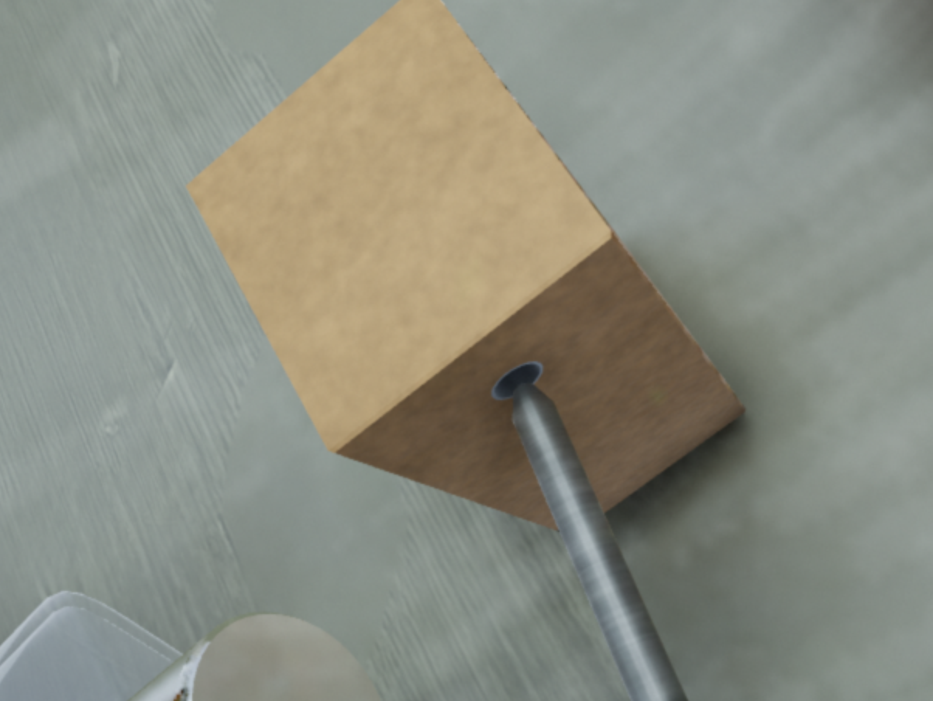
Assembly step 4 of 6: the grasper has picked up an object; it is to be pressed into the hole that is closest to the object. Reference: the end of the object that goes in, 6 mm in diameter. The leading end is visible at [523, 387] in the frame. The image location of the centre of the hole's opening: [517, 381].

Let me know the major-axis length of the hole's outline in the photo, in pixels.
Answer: 53 px

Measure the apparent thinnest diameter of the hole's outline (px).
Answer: 22 px

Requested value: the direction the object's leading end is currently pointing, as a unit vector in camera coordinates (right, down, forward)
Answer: [-0.36, -0.82, 0.44]

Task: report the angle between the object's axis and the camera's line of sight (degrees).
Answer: 61 degrees

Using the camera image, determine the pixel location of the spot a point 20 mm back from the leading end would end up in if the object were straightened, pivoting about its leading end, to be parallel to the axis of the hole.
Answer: [601, 509]

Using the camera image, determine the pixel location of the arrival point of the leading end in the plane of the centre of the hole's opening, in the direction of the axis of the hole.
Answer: [518, 381]

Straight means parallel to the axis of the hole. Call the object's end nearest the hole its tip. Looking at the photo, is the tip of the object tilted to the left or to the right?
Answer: To the right.

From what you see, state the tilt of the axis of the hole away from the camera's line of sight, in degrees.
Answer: 65 degrees

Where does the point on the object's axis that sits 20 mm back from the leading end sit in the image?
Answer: [579, 516]

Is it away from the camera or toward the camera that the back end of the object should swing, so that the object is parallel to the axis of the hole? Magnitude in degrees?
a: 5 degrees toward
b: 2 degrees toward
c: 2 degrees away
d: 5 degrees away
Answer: d

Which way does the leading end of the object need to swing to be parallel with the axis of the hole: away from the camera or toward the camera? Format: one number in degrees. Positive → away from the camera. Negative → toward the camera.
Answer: -5
